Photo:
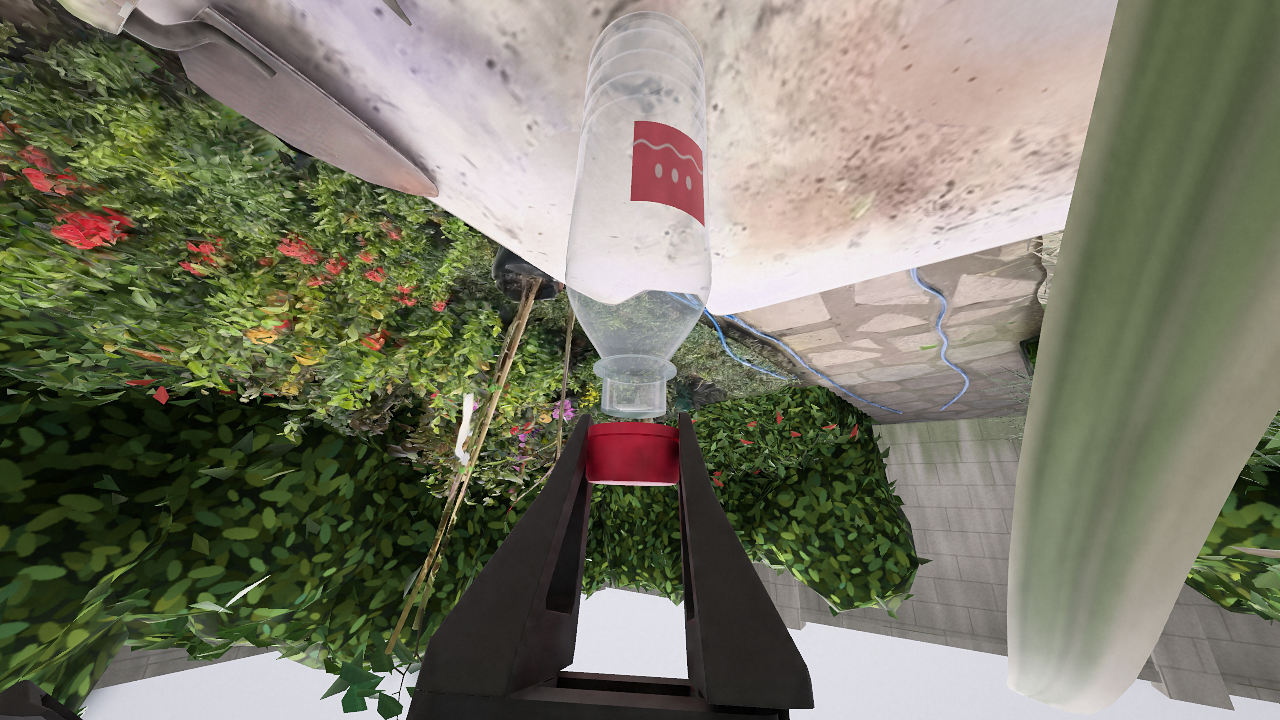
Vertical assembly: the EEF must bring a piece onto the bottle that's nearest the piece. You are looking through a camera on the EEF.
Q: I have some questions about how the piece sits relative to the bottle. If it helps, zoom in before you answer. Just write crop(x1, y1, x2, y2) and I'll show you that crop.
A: crop(560, 360, 730, 530)
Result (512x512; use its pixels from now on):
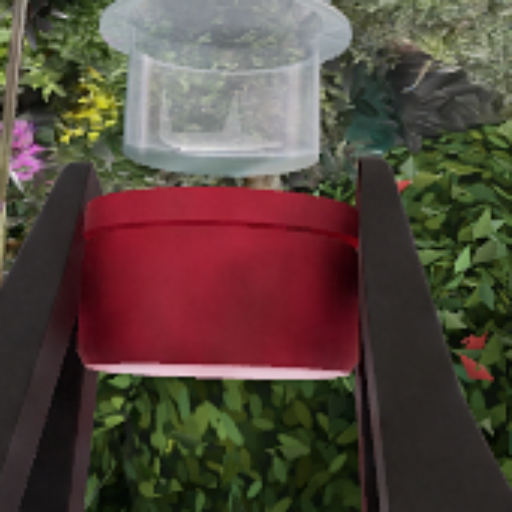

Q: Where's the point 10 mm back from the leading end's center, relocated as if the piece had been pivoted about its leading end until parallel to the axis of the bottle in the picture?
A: [219, 299]

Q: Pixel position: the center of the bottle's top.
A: [220, 155]

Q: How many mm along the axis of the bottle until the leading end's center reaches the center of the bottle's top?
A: 8.8 mm

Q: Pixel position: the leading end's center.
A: [222, 211]

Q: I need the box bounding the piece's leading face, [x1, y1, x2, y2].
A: [85, 186, 358, 232]

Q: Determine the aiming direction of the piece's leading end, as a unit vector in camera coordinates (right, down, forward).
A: [0.03, -0.94, 0.33]

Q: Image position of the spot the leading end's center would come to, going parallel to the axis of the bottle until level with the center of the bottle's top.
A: [225, 137]

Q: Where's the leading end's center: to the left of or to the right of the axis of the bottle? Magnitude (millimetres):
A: right, 0.5 mm

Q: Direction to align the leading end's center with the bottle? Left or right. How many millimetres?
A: left, 0.5 mm

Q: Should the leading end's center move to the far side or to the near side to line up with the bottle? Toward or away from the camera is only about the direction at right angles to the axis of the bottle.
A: far side

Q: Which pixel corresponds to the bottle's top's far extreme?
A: [220, 176]

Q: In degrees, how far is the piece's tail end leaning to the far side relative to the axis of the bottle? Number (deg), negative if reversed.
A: 1
